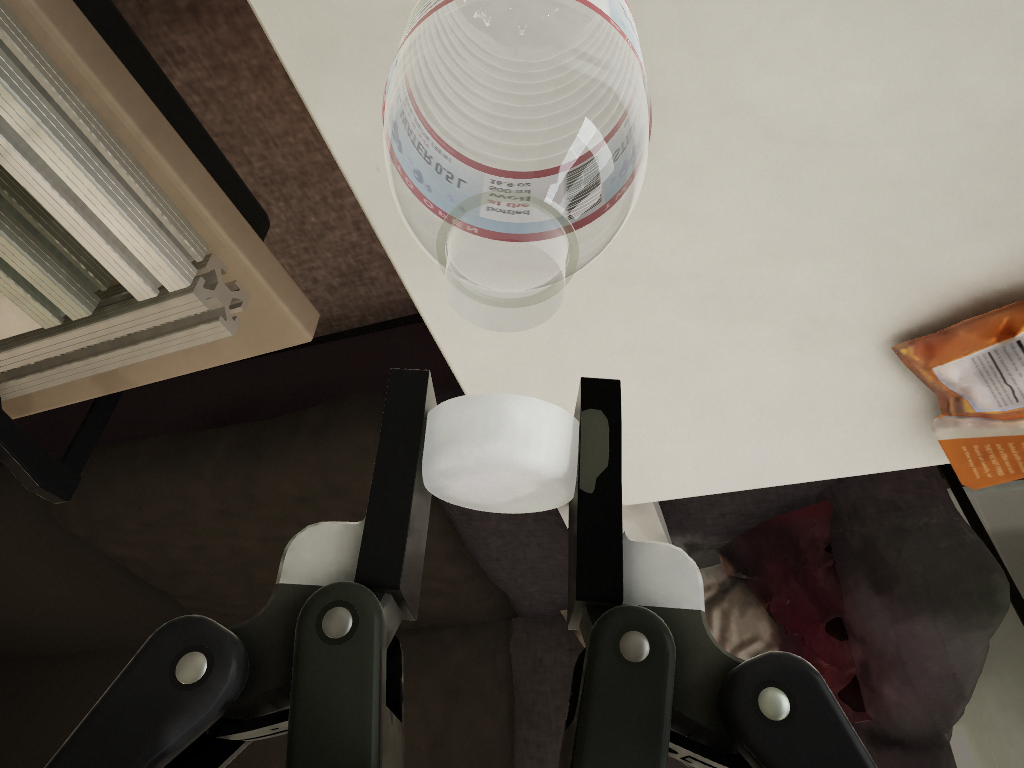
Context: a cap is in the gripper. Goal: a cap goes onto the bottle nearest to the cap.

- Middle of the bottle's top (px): [504, 288]
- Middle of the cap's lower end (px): [504, 428]
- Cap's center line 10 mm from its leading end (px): [499, 481]
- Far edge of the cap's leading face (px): [501, 458]
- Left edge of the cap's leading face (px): [424, 422]
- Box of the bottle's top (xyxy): [443, 238, 565, 332]
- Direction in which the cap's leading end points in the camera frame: [0.07, -0.88, 0.47]
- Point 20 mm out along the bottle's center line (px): [498, 367]
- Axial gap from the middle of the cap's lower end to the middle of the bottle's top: 22 mm
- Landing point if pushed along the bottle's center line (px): [509, 343]
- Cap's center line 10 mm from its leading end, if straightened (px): [500, 475]
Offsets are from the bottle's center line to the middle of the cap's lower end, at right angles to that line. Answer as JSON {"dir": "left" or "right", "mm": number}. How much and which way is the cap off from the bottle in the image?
{"dir": "right", "mm": 2}
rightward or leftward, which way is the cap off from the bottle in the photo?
rightward
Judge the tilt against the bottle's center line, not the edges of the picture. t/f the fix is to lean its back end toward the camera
true
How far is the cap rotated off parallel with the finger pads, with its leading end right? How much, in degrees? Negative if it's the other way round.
0
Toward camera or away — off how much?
14 mm away from the camera.
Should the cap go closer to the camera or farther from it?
Closer
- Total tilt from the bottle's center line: 14°
